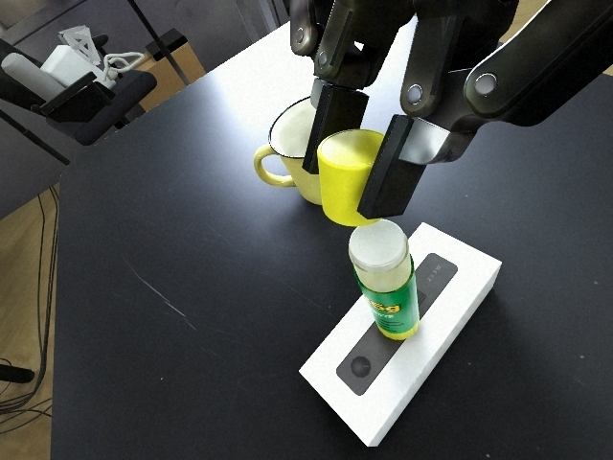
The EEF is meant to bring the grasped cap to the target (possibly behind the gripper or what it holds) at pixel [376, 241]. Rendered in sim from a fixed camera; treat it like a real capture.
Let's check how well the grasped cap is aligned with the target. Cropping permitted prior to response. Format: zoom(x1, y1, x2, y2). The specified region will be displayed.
zoom(280, 120, 450, 290)
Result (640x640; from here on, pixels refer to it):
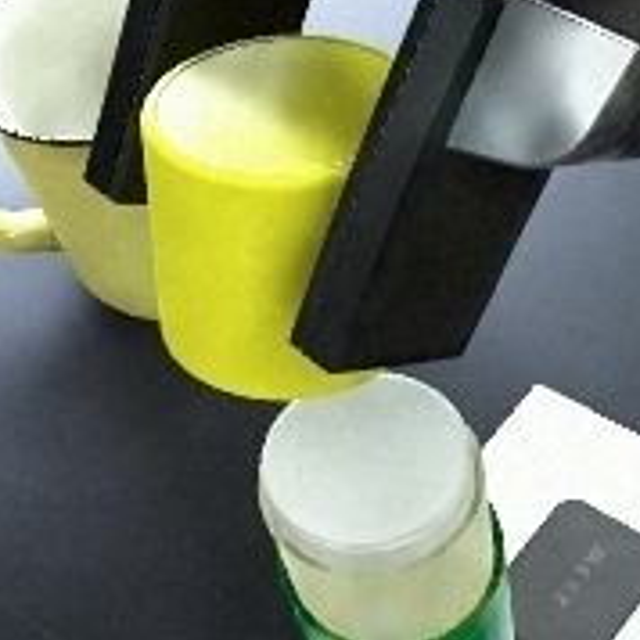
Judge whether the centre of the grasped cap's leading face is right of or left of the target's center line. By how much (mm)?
3.9 mm left
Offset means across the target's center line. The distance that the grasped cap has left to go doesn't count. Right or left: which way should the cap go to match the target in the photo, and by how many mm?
Right, 3.9 mm
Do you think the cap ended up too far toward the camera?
No
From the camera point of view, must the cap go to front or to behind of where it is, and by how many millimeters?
To front, 16.6 mm
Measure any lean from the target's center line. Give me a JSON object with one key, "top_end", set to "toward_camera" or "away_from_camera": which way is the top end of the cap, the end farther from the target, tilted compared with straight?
{"top_end": "away_from_camera"}
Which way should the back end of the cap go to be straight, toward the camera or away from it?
Toward the camera, by 10°.
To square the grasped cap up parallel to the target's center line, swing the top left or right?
left
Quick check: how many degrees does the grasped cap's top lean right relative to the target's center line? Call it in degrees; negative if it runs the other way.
13
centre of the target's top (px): (362, 455)
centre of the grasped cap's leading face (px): (285, 314)
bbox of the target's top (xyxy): [258, 369, 471, 550]
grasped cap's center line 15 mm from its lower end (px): (284, 211)
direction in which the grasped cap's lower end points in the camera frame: [0.12, 0.71, 0.69]
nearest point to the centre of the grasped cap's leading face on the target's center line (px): (351, 415)
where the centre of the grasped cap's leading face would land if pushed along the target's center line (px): (299, 357)
